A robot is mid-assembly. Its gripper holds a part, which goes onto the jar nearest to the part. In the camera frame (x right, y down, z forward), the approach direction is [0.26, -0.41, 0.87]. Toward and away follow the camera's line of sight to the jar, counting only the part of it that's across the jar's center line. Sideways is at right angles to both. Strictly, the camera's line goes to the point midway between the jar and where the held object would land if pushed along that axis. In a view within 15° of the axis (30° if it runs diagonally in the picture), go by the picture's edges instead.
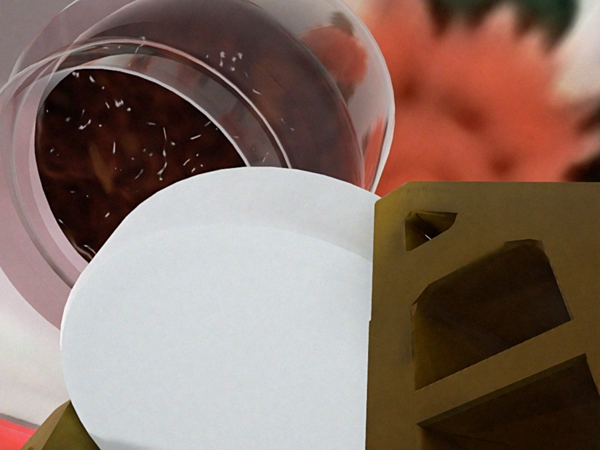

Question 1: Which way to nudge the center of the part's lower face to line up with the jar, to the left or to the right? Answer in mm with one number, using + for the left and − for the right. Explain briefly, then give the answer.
Leading end at (282, 350), jar at (117, 227)
Gap along the axis ≈ 5.4 mm
Pushed straight on, it lands at (293, 328)
Its miss has a component of 200.3 px to the right
Scale that way ≈ 6.76 px/mm
Offset = 200.3 / 6.76 = 29.6 mm
Answer: 29.6

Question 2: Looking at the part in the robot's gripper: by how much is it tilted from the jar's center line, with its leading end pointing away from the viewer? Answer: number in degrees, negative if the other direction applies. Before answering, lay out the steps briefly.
Leading end at (282, 350)
10 mm back along its center line: (266, 401)
If it were straight, that would be at (260, 396)
The difference has a component of 1.8 px away from the viewer
At about 5.98 px/mm, that's 1.8 / 5.98 = 0.3 mm
Its rear end leans asin(0.3 / 10) = 2° that way, so its leading end points toward the viewer
Answer: -2
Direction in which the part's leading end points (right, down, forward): [0.19, -0.50, 0.85]
